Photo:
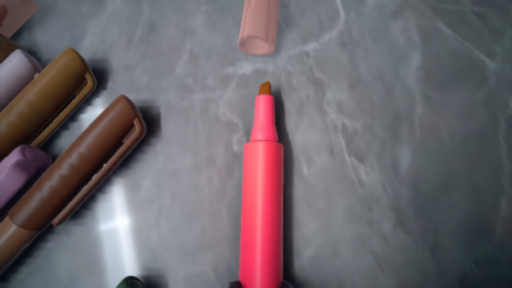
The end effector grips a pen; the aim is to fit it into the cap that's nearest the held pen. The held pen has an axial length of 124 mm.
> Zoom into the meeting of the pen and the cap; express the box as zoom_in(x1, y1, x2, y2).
zoom_in(220, 0, 380, 160)
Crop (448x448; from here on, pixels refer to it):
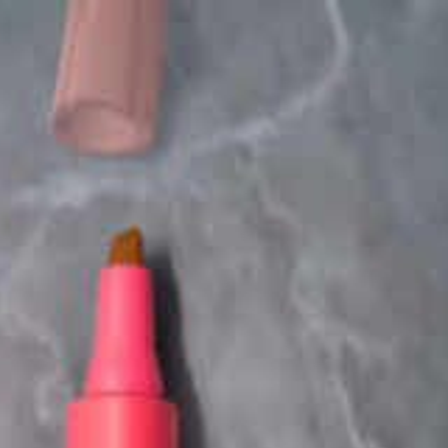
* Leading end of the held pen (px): (129, 226)
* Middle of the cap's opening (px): (98, 129)
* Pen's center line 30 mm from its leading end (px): (125, 430)
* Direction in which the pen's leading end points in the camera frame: [0.03, -0.98, 0.19]
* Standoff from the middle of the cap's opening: 15 mm
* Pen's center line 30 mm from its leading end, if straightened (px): (104, 429)
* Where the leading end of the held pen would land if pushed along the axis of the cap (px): (141, 134)
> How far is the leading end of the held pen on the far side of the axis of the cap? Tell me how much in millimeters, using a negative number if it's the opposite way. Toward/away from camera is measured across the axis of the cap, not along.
0
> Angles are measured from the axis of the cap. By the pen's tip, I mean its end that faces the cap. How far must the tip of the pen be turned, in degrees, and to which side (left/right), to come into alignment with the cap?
5.5 degrees, right
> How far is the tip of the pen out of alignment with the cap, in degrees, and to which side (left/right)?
5.5 degrees, left
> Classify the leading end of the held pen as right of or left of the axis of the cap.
Right
